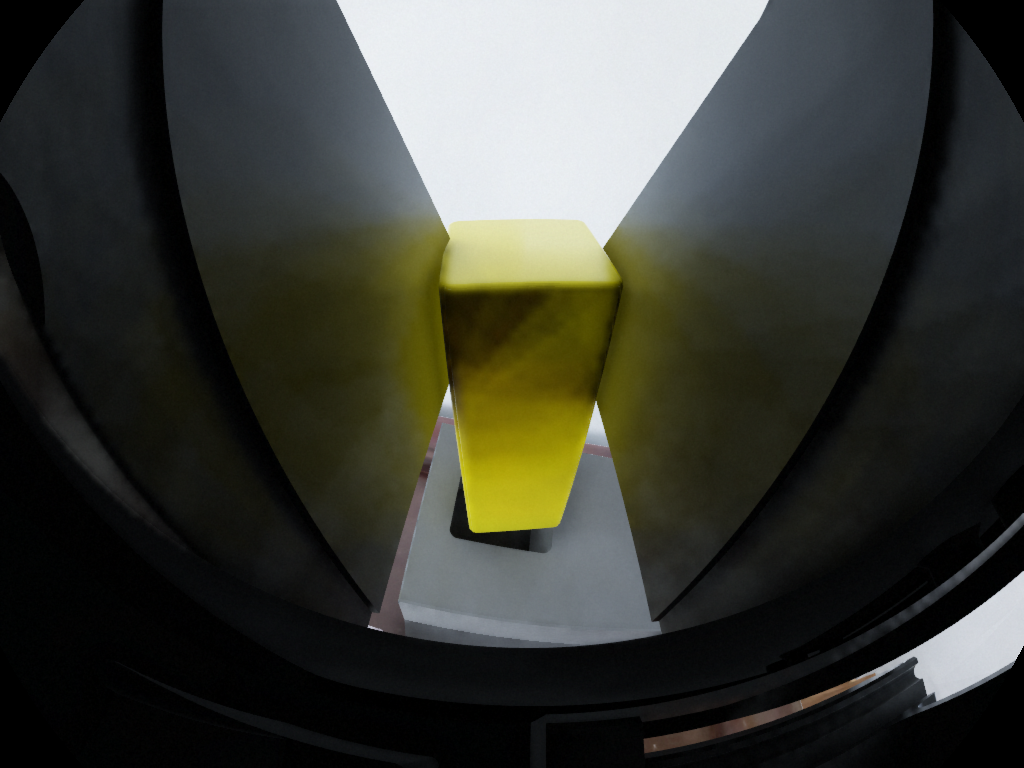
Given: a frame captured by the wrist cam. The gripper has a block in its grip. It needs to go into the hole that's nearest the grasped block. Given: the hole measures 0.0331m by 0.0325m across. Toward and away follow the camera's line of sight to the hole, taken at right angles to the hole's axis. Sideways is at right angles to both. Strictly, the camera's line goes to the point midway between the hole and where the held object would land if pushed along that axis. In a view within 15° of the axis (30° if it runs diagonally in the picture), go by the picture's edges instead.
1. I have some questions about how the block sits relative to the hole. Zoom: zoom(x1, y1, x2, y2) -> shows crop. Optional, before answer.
zoom(350, 210, 780, 640)
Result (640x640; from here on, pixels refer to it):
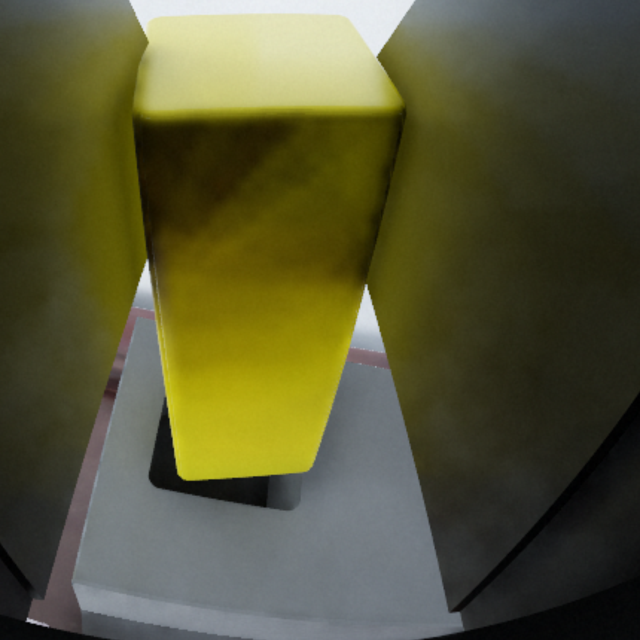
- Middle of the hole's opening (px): (233, 430)
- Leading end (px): (240, 419)
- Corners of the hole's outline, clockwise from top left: (173, 352), (308, 380), (299, 512), (146, 485)
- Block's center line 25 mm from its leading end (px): (244, 349)
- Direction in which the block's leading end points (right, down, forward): [-0.03, 0.71, 0.70]
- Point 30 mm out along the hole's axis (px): (267, 362)
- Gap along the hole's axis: 5.8 mm
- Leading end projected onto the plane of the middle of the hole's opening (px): (234, 430)
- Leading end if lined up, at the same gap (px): (239, 419)
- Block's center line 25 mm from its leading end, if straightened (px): (270, 360)
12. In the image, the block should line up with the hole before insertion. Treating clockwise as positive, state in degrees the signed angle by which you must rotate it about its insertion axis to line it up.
+11°
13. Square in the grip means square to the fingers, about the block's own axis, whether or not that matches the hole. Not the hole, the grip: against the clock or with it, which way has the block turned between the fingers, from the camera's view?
against
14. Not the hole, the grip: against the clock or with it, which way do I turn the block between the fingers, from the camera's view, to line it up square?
with
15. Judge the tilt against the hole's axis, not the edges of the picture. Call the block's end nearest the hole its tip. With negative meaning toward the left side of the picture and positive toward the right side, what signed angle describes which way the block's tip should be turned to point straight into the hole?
-11°
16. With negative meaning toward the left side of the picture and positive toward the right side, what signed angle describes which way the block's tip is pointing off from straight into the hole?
+11°
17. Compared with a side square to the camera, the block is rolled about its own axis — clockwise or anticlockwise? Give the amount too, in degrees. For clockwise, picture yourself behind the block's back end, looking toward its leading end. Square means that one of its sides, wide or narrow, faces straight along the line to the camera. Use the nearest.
Anticlockwise, 8 degrees
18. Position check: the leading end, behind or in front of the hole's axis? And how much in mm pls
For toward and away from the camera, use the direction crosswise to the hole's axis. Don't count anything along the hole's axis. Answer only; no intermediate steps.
Behind, 0.2 mm
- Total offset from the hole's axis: 0.3 mm
